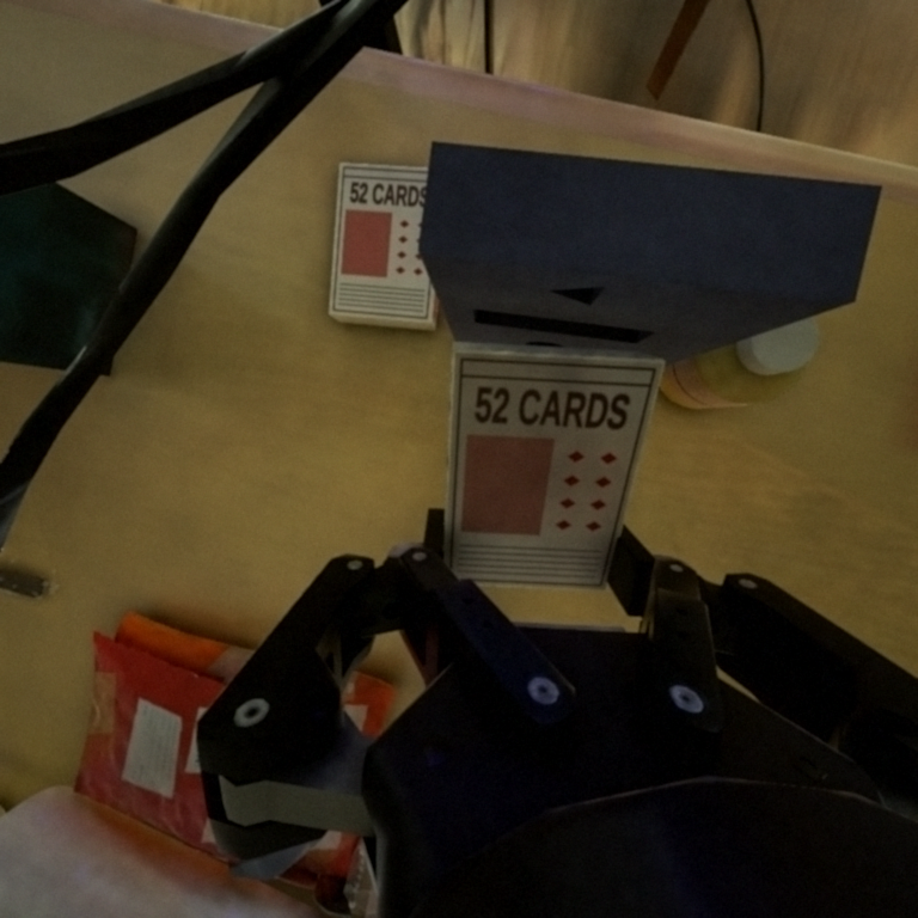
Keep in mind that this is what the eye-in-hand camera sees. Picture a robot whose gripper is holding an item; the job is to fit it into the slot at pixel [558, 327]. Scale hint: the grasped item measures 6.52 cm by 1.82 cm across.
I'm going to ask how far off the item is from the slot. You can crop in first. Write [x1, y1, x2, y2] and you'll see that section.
[320, 150, 890, 720]
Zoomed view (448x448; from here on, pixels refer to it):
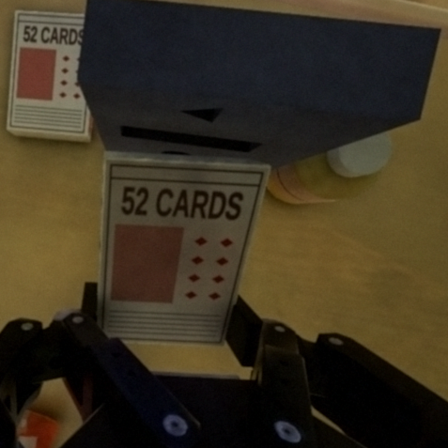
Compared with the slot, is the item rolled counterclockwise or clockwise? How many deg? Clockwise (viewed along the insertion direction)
clockwise, 6 degrees
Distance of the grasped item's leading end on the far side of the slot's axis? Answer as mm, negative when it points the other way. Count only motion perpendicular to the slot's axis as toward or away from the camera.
-28
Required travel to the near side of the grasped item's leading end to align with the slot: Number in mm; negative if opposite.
-28
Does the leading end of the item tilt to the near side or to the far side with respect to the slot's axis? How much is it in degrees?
near side, 19 degrees
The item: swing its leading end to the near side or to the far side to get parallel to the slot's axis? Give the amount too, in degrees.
far side, 19 degrees
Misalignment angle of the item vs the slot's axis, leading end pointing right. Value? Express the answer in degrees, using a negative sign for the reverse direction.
-1
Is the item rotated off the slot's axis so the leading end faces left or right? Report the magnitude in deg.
left, 1 degree
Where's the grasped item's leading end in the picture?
(183, 157)
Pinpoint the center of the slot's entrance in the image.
(187, 139)
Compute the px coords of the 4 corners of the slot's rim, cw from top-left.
(119, 125), (264, 143), (248, 152), (121, 136)
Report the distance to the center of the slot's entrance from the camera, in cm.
16.4 cm
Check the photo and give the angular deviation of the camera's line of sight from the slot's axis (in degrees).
75 degrees
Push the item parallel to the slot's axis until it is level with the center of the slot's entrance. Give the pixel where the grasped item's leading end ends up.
(189, 121)
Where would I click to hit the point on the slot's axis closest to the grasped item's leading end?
(182, 169)
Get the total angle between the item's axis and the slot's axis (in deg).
19 degrees
